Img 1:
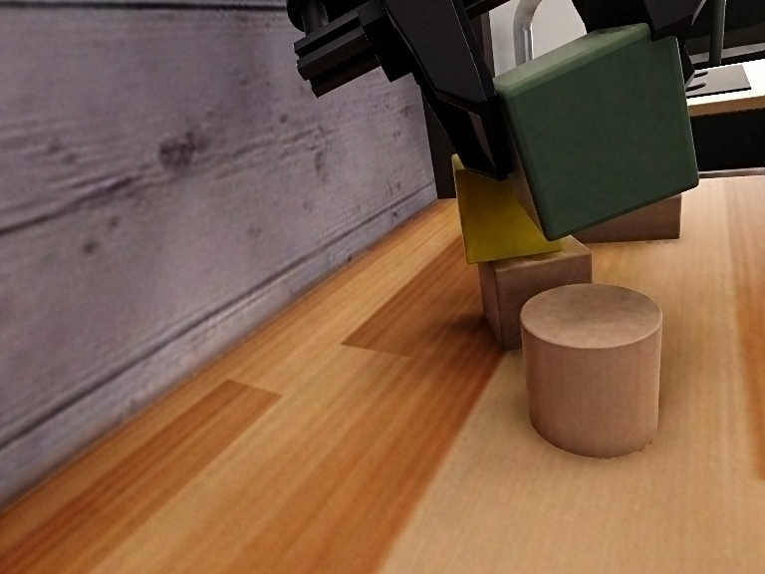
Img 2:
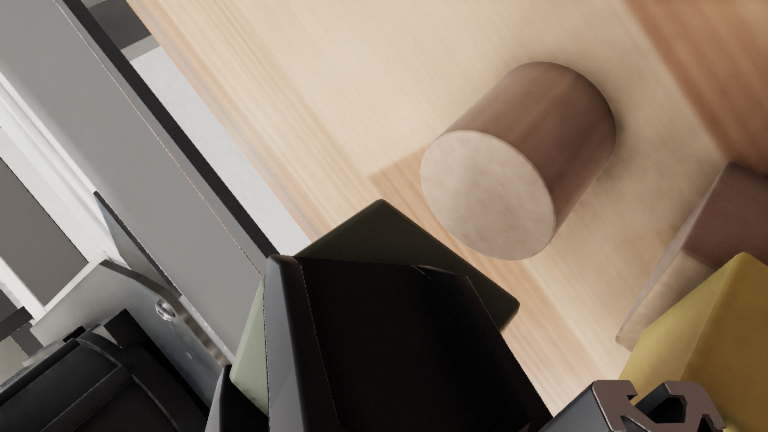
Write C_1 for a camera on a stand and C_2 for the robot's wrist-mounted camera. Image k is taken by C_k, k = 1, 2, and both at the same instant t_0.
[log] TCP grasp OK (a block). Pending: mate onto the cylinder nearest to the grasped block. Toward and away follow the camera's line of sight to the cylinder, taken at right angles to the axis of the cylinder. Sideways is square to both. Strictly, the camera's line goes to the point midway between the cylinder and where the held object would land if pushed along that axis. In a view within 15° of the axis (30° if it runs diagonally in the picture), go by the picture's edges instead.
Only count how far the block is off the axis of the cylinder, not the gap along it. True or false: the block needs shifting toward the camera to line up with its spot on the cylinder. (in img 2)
True
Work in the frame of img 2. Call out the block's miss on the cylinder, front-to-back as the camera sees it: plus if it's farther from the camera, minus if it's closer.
+2.4 mm
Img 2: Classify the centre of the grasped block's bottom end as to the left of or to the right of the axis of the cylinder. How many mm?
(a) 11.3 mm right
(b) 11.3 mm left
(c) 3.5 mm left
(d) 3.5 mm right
d
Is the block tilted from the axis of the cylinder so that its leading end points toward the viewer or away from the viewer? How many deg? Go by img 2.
Away, 12°
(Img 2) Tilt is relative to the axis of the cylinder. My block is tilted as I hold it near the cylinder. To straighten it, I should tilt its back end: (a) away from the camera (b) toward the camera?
a
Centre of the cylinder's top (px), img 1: [587, 311]
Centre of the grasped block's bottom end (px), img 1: [594, 195]
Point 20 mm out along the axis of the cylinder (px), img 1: [584, 224]
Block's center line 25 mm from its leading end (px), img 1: [562, 71]
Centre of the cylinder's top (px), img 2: [483, 199]
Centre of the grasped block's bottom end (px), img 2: [418, 302]
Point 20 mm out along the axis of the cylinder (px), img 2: [424, 264]
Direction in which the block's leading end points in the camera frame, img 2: [0.54, -0.40, 0.74]
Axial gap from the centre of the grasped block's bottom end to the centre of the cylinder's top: 24.7 mm
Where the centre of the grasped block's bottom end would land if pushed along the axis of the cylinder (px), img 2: [491, 218]
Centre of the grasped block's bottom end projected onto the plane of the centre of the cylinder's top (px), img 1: [596, 302]
